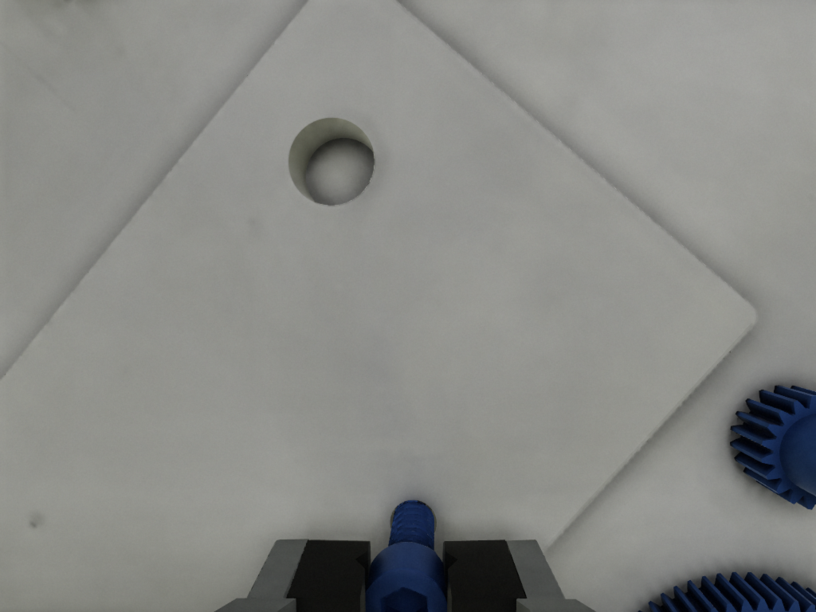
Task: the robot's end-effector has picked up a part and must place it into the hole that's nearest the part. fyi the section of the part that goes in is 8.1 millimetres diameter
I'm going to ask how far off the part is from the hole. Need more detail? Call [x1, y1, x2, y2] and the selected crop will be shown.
[340, 422, 530, 612]
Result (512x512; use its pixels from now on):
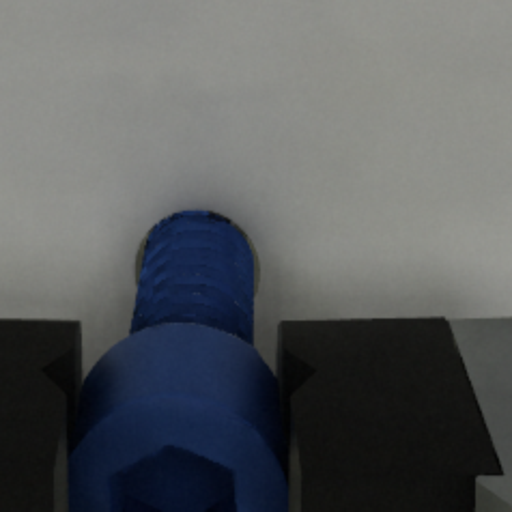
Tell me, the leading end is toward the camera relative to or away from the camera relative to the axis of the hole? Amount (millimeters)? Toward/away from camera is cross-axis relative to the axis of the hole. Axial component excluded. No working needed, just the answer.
0.9 mm toward
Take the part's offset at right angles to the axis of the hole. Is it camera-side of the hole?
Yes.
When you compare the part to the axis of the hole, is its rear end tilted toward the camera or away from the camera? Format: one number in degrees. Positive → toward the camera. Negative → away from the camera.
-1
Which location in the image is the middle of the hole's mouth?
(197, 272)
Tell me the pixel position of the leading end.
(198, 261)
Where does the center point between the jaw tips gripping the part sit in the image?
(179, 418)
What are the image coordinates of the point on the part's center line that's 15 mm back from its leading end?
(187, 375)
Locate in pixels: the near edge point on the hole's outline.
(202, 211)
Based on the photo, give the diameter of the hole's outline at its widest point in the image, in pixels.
123
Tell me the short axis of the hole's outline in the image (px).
119
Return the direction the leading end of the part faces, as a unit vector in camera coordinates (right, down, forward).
[0.06, -0.06, 1.00]
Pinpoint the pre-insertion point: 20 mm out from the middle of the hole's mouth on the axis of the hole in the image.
(182, 427)
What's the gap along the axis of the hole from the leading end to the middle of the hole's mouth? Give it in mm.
0.3 mm
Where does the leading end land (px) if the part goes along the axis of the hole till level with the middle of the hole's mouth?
(198, 260)
